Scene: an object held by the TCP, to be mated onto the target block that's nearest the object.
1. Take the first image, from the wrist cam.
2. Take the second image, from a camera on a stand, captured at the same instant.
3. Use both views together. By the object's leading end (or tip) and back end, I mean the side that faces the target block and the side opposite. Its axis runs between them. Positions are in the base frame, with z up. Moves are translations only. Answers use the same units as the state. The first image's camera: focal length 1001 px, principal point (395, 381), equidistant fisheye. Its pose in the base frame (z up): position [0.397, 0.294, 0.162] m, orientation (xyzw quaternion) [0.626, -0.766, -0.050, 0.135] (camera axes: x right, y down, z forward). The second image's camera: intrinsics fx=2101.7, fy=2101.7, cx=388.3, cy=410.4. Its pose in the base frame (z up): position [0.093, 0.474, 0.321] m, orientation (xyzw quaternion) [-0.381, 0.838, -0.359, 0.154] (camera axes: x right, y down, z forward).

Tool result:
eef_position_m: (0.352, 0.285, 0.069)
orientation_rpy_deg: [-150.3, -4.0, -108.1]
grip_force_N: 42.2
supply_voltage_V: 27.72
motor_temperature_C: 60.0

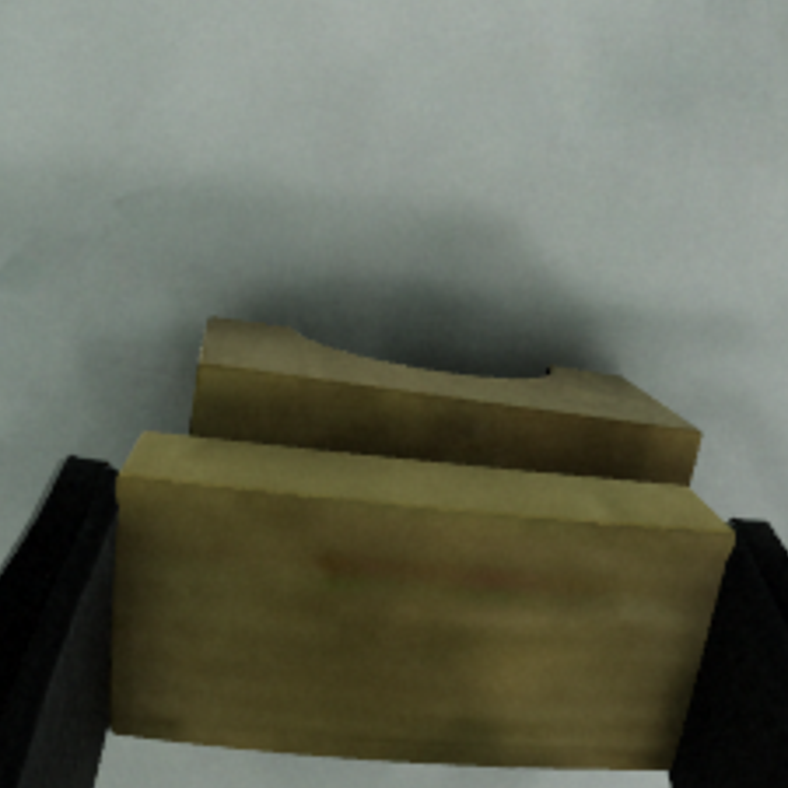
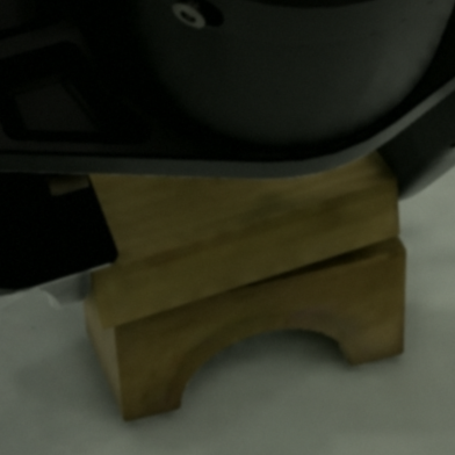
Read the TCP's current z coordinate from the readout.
0.069 m
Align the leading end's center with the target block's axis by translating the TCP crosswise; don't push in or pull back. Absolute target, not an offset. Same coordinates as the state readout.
(0.356, 0.279, 0.069)
